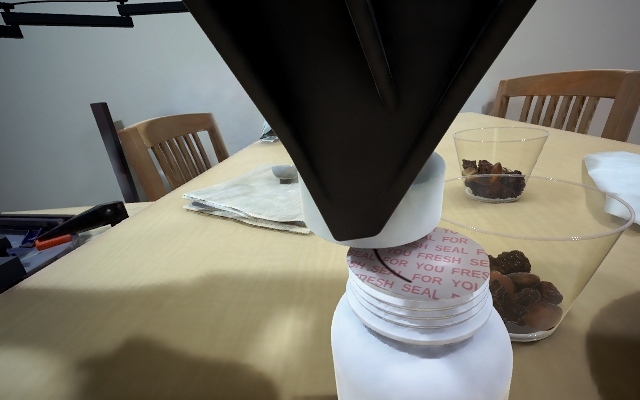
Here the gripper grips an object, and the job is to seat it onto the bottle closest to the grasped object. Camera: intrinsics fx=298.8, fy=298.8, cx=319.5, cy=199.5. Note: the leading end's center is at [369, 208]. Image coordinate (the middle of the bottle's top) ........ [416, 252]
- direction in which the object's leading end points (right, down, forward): [0.09, 0.89, 0.45]
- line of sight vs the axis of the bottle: 60°
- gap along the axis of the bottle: 5.3 mm
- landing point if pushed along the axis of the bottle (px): [370, 223]
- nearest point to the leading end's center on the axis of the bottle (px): [416, 234]
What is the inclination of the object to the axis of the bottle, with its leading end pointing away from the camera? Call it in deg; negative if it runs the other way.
+6
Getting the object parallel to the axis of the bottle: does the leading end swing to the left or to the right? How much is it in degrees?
2° right
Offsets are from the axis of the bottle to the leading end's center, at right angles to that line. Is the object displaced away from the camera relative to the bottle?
Yes
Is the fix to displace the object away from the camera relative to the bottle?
No
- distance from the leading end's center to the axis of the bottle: 22.7 mm
